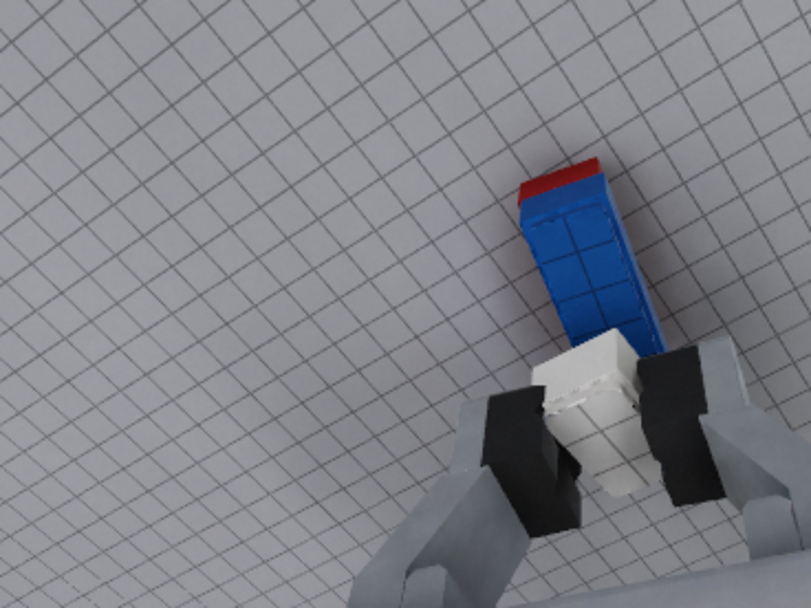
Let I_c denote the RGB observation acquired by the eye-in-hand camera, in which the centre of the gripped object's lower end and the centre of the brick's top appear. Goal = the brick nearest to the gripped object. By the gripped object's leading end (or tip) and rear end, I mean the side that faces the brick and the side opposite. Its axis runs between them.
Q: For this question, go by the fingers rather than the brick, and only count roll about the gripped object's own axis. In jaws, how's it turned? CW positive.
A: -14°
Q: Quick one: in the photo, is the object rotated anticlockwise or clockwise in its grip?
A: It's rotated anticlockwise in its grip.
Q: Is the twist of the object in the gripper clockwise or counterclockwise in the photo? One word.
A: counterclockwise
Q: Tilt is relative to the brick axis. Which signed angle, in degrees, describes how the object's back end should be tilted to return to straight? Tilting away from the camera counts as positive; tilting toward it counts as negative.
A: -8°
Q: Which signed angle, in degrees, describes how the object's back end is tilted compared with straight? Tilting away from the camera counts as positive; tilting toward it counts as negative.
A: +8°
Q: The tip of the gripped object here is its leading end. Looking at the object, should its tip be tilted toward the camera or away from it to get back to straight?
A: away
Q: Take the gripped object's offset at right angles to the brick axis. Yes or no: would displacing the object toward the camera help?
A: Yes
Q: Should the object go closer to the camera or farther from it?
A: Closer
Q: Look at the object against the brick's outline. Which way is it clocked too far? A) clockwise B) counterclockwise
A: B
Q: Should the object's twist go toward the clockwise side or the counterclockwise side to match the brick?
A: clockwise
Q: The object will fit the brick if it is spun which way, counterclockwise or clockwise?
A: clockwise
